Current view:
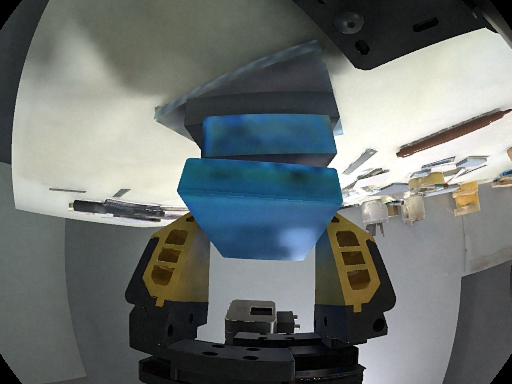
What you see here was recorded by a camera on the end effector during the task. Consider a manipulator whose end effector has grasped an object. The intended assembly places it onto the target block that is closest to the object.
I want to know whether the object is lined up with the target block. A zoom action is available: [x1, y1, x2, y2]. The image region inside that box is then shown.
[160, 80, 420, 340]
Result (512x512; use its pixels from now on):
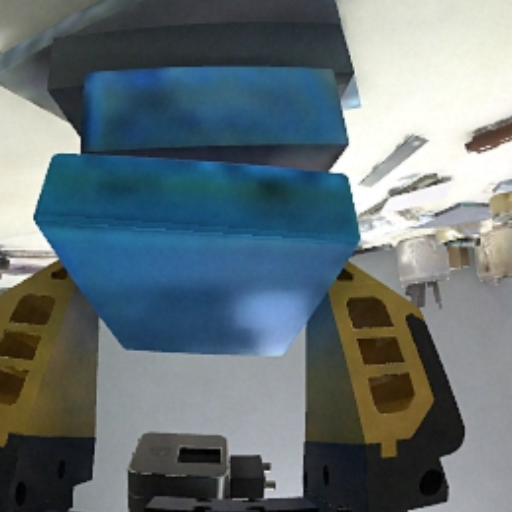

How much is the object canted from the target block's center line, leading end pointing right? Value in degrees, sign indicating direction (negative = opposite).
5

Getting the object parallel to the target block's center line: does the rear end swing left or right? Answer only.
right

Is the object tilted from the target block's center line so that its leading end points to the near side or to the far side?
far side

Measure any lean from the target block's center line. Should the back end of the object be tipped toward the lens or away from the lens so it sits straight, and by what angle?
Away from the lens, 20°
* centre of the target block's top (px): [218, 189]
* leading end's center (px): [202, 258]
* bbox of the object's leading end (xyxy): [53, 152, 353, 313]
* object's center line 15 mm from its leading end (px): [200, 302]
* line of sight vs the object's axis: 62°
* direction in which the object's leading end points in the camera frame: [0.05, -0.84, 0.54]
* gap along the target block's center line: 22.2 mm
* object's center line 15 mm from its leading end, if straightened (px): [205, 305]
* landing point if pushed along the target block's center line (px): [198, 191]
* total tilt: 20°
